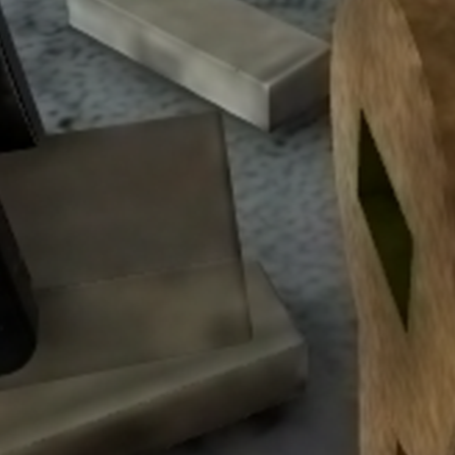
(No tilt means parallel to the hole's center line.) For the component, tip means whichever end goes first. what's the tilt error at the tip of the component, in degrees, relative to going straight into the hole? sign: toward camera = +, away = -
+5°
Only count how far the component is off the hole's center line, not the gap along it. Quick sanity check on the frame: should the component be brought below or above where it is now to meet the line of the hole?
Below
